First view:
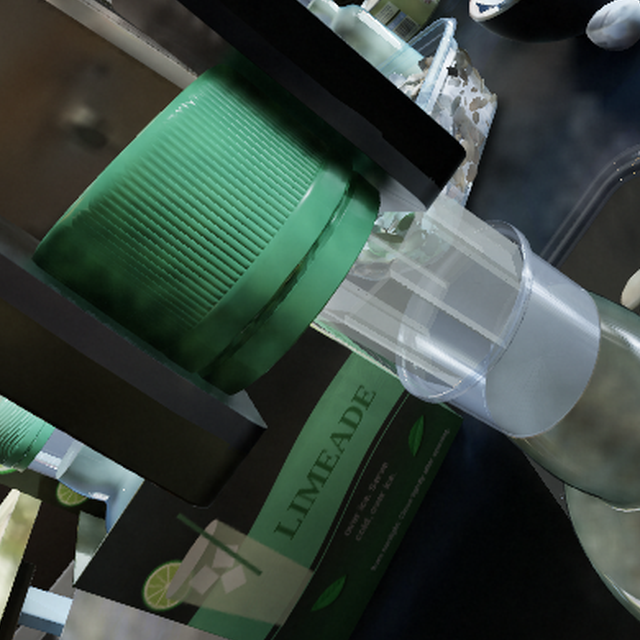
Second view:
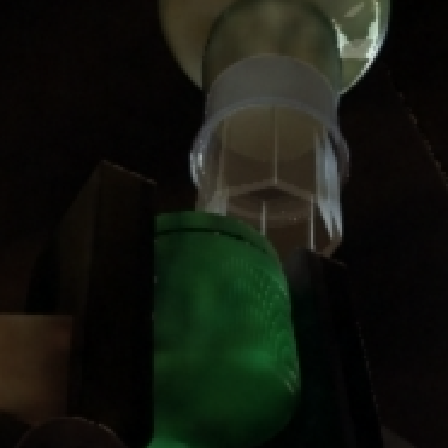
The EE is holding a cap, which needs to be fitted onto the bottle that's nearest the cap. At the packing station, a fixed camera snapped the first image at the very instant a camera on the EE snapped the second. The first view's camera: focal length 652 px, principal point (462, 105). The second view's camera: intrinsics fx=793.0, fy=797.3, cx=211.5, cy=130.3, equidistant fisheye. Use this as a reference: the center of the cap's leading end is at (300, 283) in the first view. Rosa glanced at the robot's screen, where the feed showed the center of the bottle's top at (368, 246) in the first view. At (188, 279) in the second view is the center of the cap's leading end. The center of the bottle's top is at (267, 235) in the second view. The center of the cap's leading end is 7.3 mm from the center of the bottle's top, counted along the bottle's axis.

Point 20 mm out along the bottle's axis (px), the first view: (226, 155)
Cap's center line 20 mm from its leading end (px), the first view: (138, 162)
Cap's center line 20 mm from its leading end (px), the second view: (194, 403)
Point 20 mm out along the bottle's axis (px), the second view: (263, 350)
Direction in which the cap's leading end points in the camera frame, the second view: [-0.06, -0.59, 0.81]
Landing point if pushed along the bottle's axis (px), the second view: (193, 241)
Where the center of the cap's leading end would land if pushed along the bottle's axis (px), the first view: (355, 316)

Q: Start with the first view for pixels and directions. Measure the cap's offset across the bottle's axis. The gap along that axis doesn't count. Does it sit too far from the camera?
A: No.

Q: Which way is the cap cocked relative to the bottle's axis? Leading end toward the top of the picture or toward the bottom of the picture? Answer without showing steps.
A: Down

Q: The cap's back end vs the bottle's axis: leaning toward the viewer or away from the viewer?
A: Away

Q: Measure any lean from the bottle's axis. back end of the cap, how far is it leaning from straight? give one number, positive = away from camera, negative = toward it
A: +5°

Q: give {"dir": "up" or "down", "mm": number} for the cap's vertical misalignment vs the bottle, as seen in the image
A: {"dir": "down", "mm": 7}

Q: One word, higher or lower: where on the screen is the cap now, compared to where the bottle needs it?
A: lower

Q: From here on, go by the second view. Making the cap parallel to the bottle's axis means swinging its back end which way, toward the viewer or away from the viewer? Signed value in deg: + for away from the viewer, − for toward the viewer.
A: 1

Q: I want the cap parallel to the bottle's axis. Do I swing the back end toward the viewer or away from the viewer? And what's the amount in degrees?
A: Away, 1 deg
